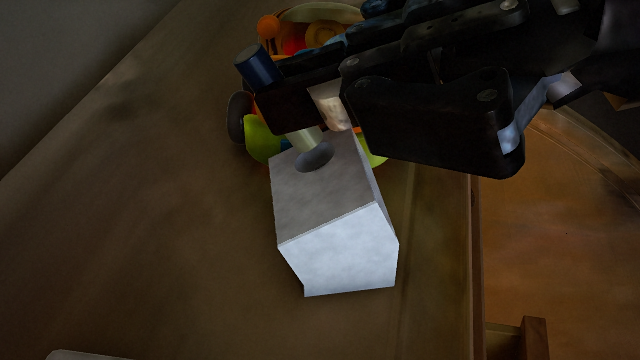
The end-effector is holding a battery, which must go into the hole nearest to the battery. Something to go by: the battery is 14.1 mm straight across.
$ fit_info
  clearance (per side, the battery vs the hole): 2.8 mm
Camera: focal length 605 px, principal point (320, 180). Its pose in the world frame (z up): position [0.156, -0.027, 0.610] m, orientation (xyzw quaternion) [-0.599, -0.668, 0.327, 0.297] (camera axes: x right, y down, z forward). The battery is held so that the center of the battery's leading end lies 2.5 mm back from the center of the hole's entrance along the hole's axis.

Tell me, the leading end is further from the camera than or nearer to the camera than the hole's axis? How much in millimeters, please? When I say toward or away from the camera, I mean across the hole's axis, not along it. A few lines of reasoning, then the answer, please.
Leading end at (311, 144), hole at (314, 157)
Gap along the axis ≈ 2.5 mm
Pushed straight in, it lands at (313, 148)
Its miss has a component of 8.0 px further from the camera
Scale that way ≈ 1.17 px/mm
Offset = 8.0 / 1.17 = 6.8 mm
So: 6.8 mm further
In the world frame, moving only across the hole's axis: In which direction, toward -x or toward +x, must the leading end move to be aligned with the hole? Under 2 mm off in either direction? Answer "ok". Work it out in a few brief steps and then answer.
Move to the right ≈ -1.6 mm, along [-0.38, 0.83, 0.41]
Move further from the camera ≈ -6.9 mm, along [-0.92, -0.36, -0.13]
x: -1.6 × -0.38 + -6.9 × -0.92 = 7.0 mm
So: +x
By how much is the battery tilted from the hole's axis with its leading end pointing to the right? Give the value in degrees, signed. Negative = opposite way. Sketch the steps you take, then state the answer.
Leading end at (311, 144)
50 mm back along its center line: (247, 54)
If it were straight, that would be at (256, 49)
The difference has a component of 10.6 px to the left
At about 2.52 px/mm, that's 10.6 / 2.52 = 4.2 mm
Its back end leans asin(4.2 / 50) = 5° that way, so its leading end points to the right
So: 5
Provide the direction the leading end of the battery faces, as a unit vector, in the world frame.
[-0.05, 0.51, -0.86]
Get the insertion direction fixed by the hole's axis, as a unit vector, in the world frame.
[-0.04, 0.43, -0.90]
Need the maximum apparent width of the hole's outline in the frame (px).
45
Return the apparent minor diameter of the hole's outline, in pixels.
23
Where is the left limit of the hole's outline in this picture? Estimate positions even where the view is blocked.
(295, 168)
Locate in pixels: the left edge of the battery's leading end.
(298, 152)
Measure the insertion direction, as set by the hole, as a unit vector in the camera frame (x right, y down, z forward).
[0.43, 0.72, 0.55]
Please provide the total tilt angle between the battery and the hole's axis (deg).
5
